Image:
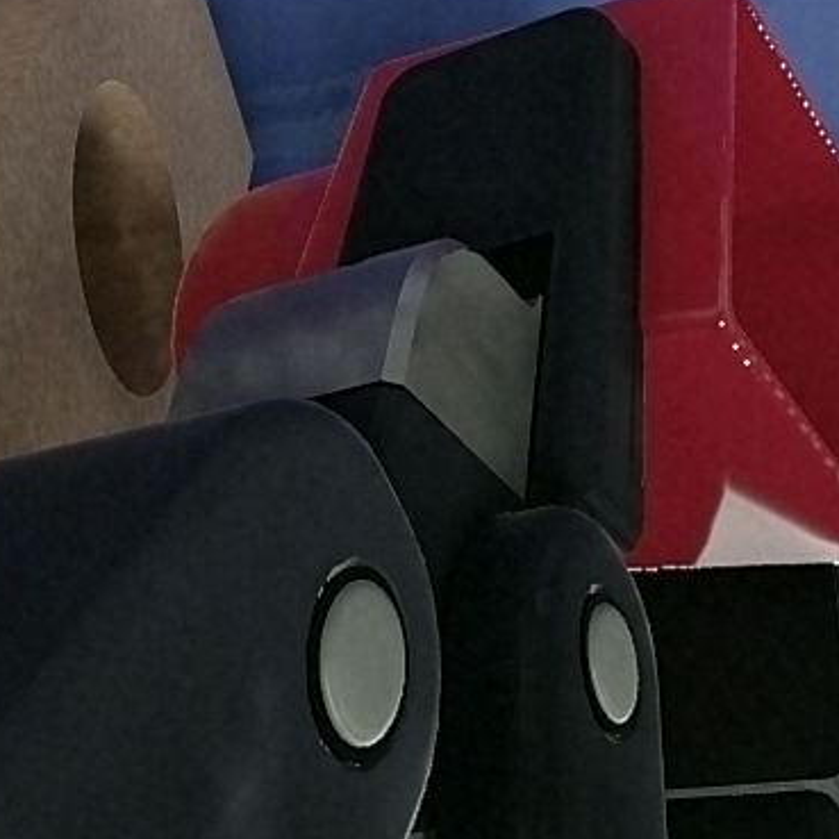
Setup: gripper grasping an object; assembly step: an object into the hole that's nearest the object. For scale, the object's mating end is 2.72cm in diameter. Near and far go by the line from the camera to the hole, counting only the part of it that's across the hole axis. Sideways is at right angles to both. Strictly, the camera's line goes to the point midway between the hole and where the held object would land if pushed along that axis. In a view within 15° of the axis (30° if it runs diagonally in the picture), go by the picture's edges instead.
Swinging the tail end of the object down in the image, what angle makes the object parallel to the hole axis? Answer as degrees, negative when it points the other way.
-2

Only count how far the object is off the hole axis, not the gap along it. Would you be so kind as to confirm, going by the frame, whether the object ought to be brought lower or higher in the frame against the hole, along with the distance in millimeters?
Higher, 12 mm

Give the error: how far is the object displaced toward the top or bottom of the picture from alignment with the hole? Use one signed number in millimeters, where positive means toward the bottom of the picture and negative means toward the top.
+12 mm

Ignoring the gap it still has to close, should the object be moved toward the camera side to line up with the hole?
No

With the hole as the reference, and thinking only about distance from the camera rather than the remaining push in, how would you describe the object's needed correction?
Further from the camera

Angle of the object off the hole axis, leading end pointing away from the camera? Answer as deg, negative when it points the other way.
29

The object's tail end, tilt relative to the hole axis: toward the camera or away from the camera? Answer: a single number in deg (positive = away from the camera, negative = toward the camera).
-29
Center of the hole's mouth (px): [134, 231]
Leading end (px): [251, 332]
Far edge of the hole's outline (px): [179, 226]
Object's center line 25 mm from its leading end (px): [463, 298]
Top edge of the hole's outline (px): [116, 81]
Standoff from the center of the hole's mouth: 12 mm
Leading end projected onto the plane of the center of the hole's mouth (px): [129, 363]
